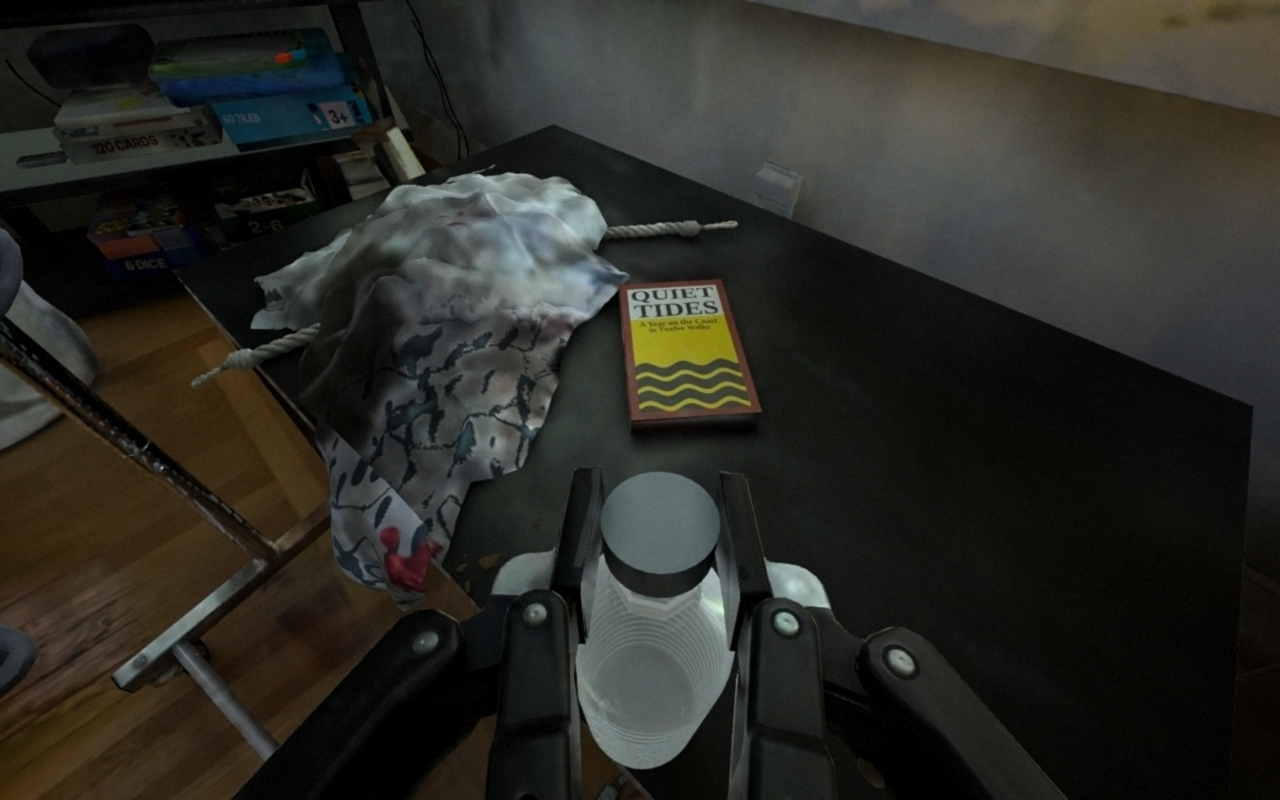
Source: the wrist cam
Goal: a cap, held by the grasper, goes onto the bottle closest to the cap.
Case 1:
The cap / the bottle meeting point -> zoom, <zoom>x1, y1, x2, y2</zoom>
<zoom>550, 460, 740, 650</zoom>
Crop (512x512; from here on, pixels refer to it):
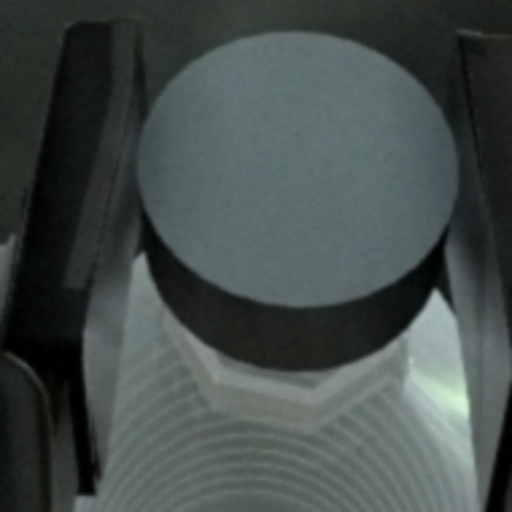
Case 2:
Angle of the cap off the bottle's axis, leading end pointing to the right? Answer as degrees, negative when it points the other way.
2
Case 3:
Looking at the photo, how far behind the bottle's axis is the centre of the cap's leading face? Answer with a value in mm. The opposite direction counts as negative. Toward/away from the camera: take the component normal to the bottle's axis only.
3.8
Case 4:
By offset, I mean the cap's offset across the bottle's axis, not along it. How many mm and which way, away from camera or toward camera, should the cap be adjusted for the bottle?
3.8 mm toward the camera.
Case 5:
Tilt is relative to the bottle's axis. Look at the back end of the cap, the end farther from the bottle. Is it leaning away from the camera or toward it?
Away
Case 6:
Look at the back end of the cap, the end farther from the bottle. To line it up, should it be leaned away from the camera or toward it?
Toward it
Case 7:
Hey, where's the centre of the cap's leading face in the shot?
(293, 226)
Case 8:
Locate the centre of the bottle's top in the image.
(289, 277)
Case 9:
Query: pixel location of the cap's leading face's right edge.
(444, 244)
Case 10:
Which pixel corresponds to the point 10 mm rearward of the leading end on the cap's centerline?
(296, 169)
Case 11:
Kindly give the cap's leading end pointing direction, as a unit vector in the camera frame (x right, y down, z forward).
[0.00, 0.73, 0.68]
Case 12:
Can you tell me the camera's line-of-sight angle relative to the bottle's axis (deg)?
23 deg
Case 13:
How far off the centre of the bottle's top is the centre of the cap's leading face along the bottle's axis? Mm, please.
3.3 mm
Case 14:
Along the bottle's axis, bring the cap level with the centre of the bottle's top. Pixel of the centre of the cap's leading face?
(291, 241)
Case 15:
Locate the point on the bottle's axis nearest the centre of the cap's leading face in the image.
(290, 263)
